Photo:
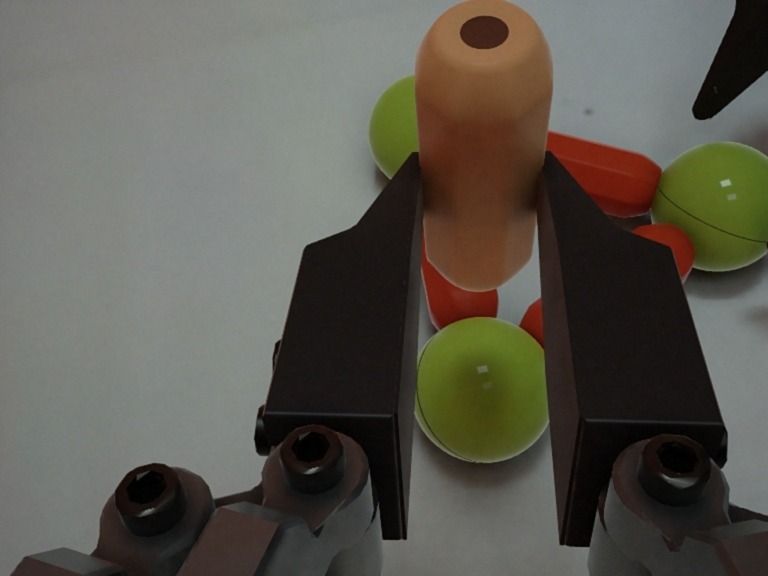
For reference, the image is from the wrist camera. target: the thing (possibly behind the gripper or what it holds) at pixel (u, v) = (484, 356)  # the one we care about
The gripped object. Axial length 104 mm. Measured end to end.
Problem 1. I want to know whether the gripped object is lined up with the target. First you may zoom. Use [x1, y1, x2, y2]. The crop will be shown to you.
[320, 200, 620, 500]
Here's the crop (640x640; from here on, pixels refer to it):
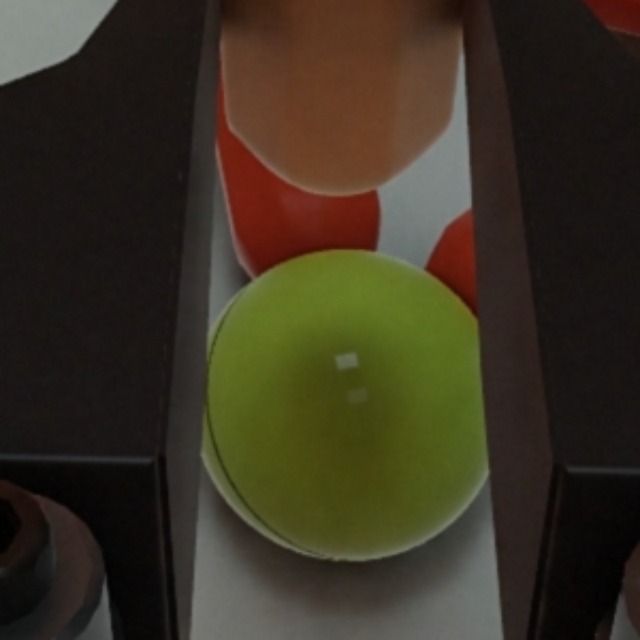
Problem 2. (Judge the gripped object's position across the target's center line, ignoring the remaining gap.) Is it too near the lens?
Yes
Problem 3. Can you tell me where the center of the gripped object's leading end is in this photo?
(332, 287)
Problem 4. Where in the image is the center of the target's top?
(351, 333)
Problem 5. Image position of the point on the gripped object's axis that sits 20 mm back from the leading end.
(335, 174)
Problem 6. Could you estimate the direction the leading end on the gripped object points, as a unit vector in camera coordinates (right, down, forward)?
[0.08, 0.53, 0.84]
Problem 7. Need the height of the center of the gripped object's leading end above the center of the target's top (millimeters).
16.3
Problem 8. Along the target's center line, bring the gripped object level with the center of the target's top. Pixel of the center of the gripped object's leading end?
(328, 363)
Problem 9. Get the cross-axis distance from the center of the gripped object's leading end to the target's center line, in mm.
4.3
